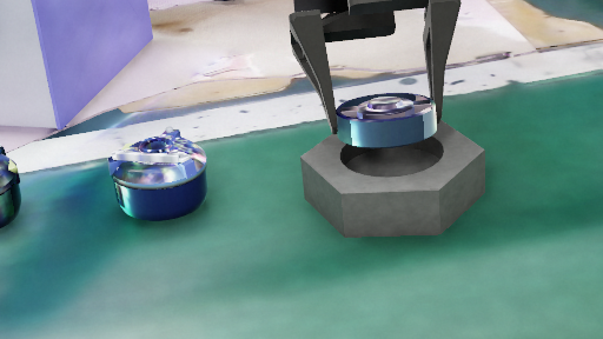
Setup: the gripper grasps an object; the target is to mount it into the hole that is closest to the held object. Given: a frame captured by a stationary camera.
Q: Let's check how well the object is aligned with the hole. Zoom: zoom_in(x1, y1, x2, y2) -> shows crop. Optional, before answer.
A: zoom_in(290, 10, 480, 200)
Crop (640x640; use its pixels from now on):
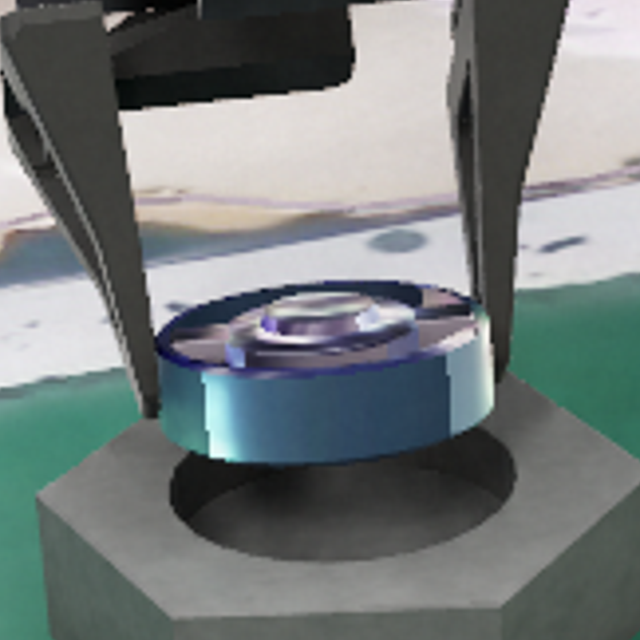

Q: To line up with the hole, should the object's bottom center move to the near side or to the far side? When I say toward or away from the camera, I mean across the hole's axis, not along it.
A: near side

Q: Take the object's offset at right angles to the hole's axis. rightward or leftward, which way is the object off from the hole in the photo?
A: leftward

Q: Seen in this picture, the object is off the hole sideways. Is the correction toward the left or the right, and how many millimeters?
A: Toward the right, 2 mm

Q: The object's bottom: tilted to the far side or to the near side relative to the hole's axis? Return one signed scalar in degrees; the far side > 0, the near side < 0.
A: -9

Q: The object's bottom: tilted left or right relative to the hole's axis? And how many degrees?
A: 1° right
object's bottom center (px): [326, 418]
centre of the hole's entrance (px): [341, 480]
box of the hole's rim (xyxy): [168, 403, 515, 562]
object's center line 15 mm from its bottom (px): [321, 344]
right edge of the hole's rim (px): [517, 469]
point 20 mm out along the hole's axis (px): [336, 388]

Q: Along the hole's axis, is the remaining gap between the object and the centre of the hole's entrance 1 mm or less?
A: no
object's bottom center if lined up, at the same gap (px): [339, 433]
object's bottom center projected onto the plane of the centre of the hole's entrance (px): [329, 465]
